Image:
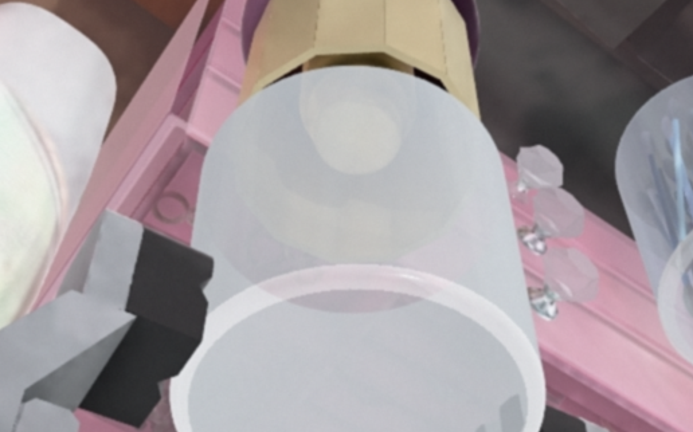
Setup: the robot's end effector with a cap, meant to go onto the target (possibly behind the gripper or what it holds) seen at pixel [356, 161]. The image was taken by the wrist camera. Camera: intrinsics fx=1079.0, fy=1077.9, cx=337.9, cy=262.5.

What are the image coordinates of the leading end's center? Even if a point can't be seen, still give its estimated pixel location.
(352, 199)
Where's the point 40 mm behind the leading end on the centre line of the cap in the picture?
(353, 380)
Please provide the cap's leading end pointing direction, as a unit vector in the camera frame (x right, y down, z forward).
[0.01, -0.64, 0.77]
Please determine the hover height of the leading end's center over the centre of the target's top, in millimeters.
11.7 mm
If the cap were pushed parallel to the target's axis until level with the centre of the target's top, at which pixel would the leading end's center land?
(353, 163)
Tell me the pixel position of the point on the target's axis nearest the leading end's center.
(355, 197)
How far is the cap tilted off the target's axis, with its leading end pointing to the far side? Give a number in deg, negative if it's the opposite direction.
-5
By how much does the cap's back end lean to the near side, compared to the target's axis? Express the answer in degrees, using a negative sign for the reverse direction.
-5
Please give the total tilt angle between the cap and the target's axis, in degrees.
5°
